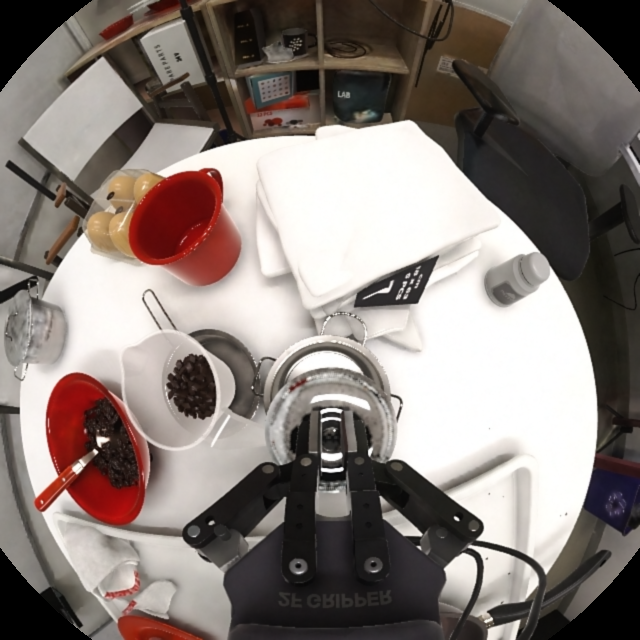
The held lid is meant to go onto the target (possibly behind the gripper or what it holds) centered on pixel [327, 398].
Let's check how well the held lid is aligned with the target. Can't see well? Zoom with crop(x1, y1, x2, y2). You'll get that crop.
crop(220, 270, 480, 530)
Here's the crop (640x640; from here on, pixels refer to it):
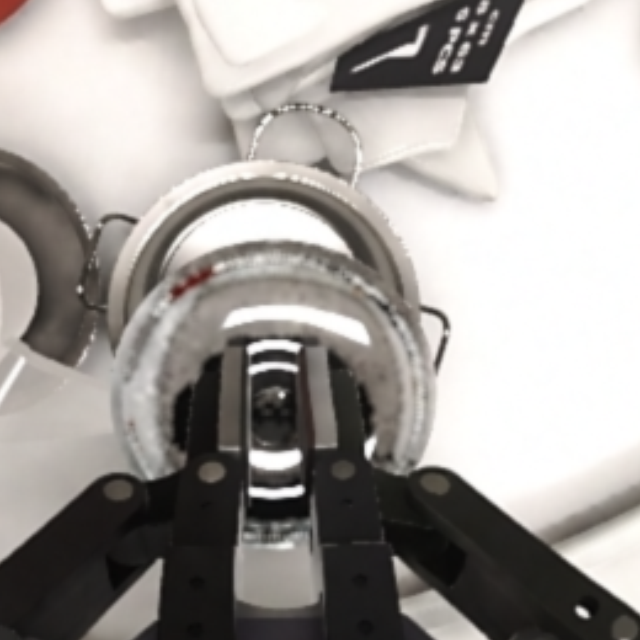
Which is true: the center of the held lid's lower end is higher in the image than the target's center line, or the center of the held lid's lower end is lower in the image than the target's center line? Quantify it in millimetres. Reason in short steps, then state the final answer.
Leading end at [274, 402], target at [263, 317]
Gap along the axis ≈ 15.0 mm
Pushed straight on, it lands at [273, 390]
Its miss has a component of 73.6 px toward the bottom of the picture
Scale that way ≈ 3.18 px/mm
Offset = 73.6 / 3.18 = 23.1 mm
Answer: 23.1 mm lower
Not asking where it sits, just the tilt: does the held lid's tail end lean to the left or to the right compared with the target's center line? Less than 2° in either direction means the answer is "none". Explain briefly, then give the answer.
Leading end at [274, 402]
10 mm back along its center line: [274, 410]
If it were straight, that would be at [274, 411]
The difference has a component of 0.1 px to the right
At about 3.73 px/mm, that's 0.1 / 3.73 = 0.0 mm
Its tail end leans asin(0.0 / 10) = 0° that way
Answer: none
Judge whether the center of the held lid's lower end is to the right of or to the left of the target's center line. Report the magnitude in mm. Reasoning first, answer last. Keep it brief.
Leading end at [274, 402], target at [263, 317]
Gap along the axis ≈ 15.0 mm
Pushed straight on, it lands at [273, 390]
Its miss has a component of 9.3 px to the right
Scale that way ≈ 3.29 px/mm
Offset = 9.3 / 3.29 = 2.8 mm
Answer: 2.8 mm right
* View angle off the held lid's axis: 14°
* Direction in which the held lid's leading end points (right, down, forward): [0.02, 0.18, 0.98]
